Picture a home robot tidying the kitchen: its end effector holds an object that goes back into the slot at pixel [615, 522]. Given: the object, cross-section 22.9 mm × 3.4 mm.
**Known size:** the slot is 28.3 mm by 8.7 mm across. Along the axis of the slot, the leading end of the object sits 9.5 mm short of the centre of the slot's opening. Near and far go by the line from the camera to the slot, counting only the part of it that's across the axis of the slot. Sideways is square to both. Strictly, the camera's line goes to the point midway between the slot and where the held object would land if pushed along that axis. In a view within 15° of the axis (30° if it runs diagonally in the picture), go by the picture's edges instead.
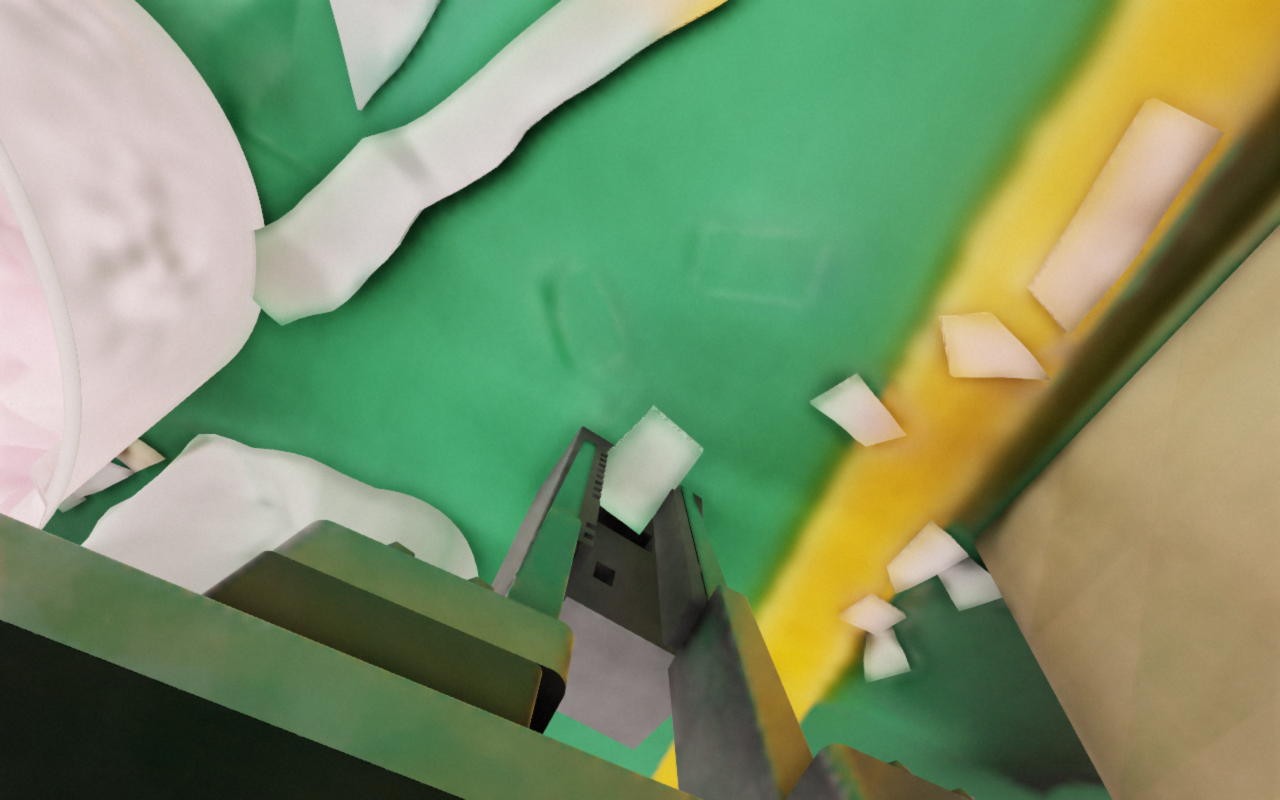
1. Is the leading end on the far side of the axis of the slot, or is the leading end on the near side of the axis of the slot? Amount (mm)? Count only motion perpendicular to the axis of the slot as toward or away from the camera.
Near side, 10.4 mm

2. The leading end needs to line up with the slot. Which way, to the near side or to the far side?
Far side

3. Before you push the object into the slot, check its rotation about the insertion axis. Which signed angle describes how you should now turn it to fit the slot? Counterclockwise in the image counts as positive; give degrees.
+8°

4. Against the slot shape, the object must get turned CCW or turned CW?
CCW

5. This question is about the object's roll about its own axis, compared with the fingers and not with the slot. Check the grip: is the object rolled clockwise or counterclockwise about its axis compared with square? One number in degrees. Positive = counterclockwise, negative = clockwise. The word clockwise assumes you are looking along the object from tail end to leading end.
-8

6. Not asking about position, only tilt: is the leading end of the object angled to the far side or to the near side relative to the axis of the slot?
Far side

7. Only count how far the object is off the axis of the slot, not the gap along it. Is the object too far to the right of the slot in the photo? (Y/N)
N

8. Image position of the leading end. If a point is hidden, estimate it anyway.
x=609, y=508

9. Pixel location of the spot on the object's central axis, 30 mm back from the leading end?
x=670, y=440

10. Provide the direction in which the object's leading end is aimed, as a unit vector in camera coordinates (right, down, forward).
[-0.57, 0.71, 0.42]

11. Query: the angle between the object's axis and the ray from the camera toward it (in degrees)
54°

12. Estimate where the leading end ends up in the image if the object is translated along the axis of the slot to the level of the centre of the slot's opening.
x=593, y=530
